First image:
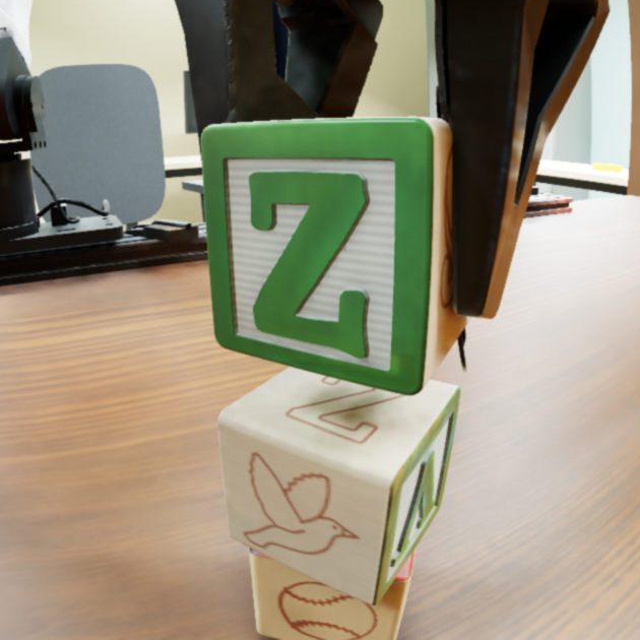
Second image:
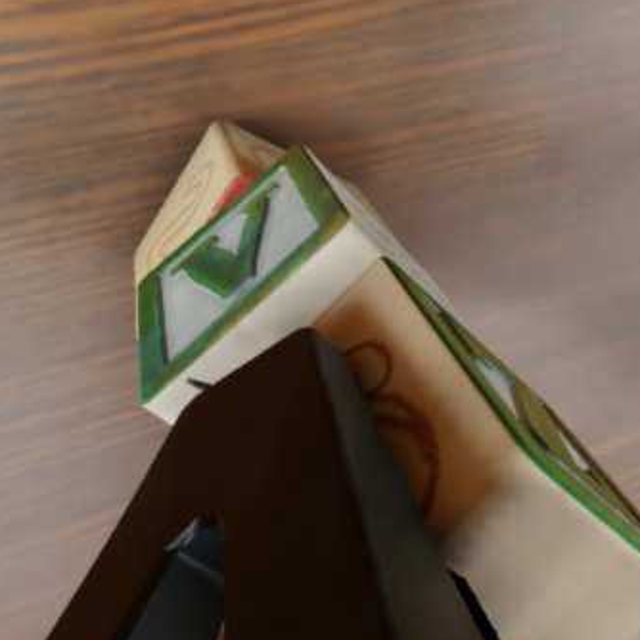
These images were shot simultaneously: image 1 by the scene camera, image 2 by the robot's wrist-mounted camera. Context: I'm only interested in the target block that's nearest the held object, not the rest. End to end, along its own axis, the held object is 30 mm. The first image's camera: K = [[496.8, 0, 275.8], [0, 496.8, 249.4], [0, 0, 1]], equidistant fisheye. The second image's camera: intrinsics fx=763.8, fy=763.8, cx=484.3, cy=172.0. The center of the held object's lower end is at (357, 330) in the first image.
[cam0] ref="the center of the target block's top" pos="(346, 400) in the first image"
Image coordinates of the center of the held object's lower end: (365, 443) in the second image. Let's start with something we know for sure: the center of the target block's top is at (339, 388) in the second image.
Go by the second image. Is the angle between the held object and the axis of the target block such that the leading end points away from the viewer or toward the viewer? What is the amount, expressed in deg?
0 degrees
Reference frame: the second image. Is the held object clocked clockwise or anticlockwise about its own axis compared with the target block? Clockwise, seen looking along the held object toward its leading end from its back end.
anticlockwise
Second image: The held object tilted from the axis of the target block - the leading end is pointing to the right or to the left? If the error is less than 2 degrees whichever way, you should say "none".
none
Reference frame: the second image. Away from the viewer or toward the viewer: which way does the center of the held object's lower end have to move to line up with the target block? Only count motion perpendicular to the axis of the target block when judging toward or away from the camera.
away
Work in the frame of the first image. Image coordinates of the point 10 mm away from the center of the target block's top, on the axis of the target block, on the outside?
(348, 344)
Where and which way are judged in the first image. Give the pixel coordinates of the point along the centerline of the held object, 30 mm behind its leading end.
(357, 123)
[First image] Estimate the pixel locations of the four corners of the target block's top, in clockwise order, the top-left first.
(214, 411), (314, 347), (463, 383), (394, 479)
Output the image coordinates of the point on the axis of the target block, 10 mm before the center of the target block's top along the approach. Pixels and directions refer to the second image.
(362, 442)
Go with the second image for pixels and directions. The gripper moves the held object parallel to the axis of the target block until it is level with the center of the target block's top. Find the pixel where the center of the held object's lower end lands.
(334, 370)
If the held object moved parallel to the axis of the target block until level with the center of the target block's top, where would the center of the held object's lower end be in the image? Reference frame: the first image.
(354, 406)
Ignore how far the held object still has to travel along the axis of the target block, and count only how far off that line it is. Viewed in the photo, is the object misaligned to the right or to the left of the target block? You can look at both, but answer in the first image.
Right
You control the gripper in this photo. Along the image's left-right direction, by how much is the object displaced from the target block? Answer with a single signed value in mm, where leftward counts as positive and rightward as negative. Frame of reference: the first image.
-1.4 mm
